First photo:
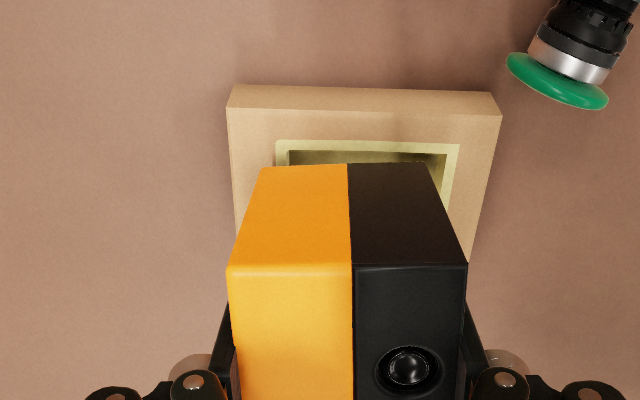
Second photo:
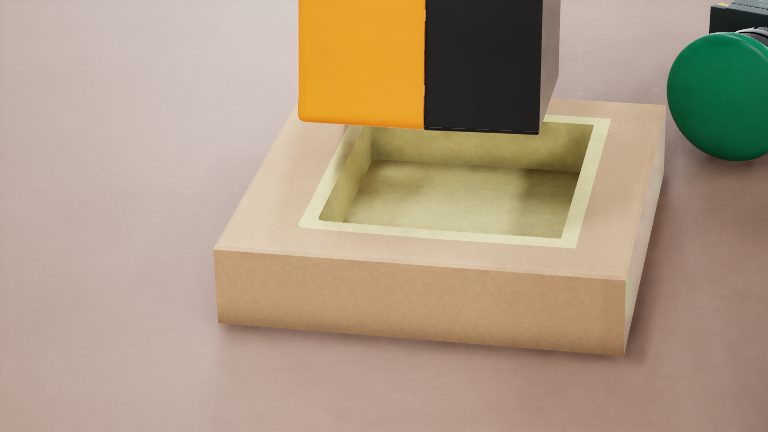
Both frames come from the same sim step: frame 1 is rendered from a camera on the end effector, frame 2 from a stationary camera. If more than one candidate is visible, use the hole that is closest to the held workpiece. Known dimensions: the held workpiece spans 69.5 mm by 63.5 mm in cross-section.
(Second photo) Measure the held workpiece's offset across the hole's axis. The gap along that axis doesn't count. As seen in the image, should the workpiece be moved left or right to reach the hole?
Right
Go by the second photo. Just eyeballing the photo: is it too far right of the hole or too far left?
It's too far left.
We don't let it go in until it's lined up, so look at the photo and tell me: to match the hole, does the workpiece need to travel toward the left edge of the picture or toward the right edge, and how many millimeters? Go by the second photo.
Toward the right edge, 7.1 mm
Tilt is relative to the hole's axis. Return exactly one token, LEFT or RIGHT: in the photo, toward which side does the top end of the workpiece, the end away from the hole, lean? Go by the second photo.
RIGHT
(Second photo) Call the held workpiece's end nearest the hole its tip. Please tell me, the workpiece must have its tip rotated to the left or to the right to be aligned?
To the right.
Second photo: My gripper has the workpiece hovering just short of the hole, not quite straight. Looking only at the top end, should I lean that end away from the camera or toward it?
Toward the camera.
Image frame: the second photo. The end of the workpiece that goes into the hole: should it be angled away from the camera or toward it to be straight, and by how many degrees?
Away from the camera, 11°
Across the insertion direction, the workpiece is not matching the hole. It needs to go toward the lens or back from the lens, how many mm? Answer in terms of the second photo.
Toward the lens, 4.9 mm.
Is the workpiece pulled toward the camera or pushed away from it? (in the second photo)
pushed
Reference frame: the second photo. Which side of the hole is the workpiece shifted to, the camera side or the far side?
The far side, 4.9 mm.
